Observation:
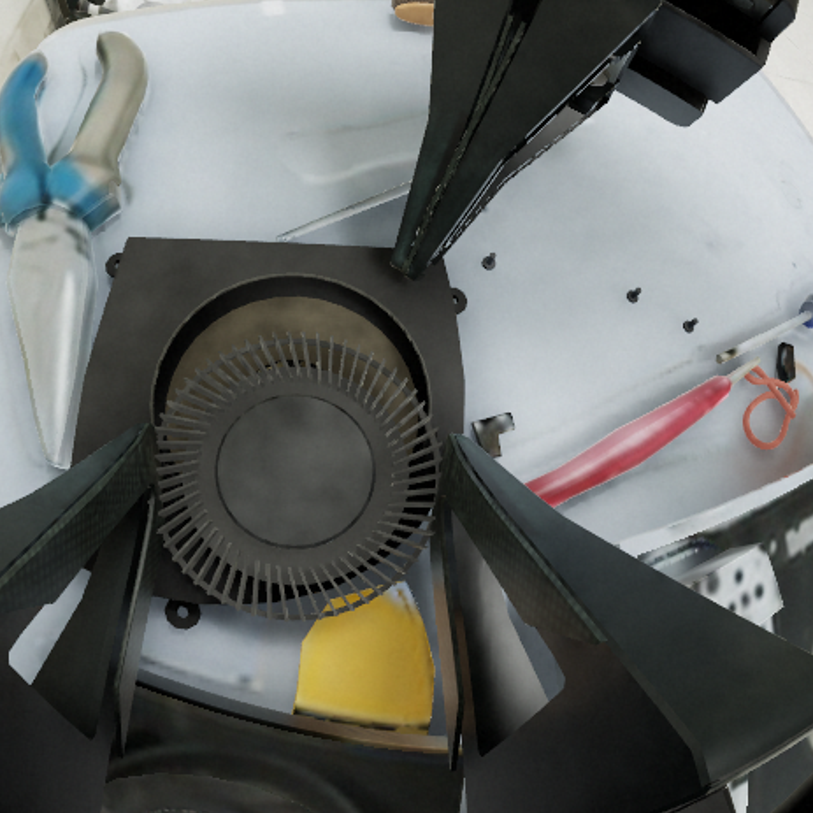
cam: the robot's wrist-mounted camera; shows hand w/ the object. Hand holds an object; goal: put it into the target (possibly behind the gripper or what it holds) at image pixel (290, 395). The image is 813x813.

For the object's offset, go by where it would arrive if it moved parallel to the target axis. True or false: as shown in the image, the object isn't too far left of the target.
True

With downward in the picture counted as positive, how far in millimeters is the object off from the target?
+18 mm

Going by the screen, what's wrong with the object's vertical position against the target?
It's low

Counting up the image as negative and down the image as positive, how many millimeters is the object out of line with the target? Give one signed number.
+18 mm
